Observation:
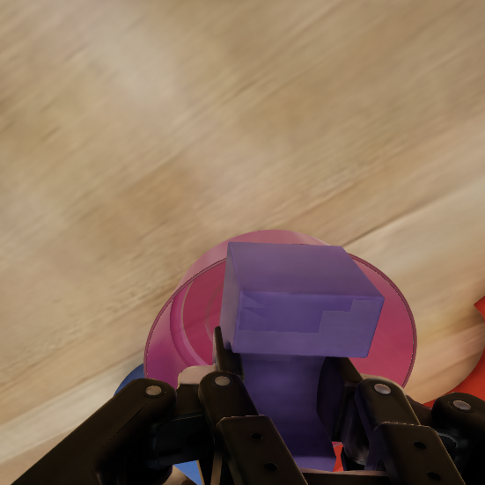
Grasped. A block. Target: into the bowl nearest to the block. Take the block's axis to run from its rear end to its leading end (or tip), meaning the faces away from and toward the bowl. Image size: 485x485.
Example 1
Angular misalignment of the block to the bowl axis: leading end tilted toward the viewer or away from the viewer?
away

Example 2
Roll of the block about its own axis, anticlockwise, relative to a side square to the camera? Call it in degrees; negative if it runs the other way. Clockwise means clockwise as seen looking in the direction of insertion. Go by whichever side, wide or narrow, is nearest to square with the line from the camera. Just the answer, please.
-22

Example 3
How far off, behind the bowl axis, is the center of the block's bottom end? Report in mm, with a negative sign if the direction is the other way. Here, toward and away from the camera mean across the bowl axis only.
-33.2

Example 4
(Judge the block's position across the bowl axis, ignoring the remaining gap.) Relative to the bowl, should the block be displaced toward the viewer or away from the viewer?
Away from the viewer

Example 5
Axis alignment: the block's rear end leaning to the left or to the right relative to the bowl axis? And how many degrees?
right, 1°
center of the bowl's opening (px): (276, 370)
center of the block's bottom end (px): (268, 341)
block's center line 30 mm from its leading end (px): (283, 392)
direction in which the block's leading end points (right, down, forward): [0.01, -0.52, 0.86]
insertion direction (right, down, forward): [0.02, -0.56, 0.83]
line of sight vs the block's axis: 33°
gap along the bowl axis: 23.5 mm
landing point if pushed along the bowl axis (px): (260, 308)
